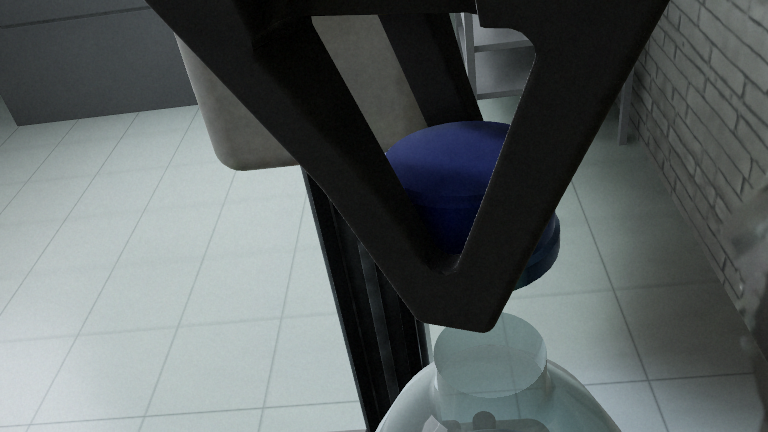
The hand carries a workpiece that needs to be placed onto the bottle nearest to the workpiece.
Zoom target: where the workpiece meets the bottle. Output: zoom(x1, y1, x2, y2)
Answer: zoom(190, 2, 620, 432)
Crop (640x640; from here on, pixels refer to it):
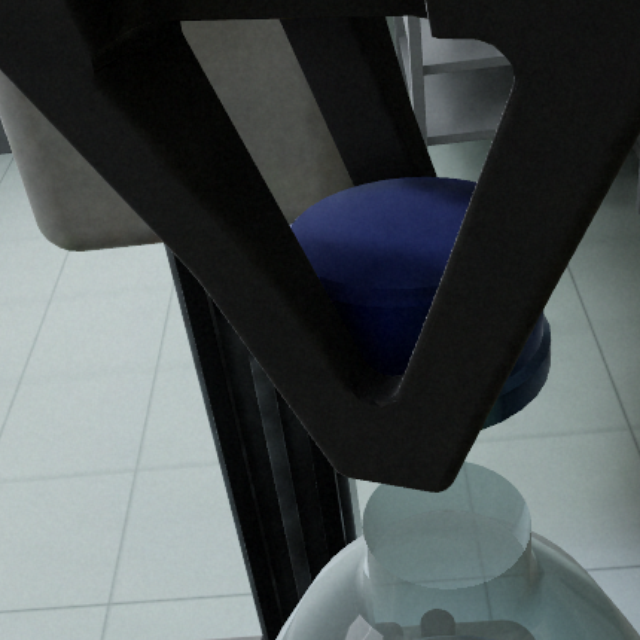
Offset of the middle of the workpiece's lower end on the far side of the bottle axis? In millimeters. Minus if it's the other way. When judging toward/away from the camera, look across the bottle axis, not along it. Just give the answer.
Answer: 0
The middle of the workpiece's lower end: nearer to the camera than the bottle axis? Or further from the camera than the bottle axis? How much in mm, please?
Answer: 0 mm
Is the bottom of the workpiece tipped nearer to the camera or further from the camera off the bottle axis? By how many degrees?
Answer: Nearer, 5°
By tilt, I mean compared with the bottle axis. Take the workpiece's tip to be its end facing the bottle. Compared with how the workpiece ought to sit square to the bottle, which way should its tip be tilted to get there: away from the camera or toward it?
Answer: Away from the camera
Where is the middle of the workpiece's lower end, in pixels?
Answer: (416, 358)
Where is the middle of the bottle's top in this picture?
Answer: (445, 519)
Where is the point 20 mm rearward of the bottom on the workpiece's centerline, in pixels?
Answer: (407, 227)
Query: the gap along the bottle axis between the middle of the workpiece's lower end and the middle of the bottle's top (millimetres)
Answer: 33 mm
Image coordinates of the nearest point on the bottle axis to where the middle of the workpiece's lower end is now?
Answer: (435, 358)
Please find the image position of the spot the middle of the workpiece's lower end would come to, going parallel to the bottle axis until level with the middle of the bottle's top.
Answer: (428, 519)
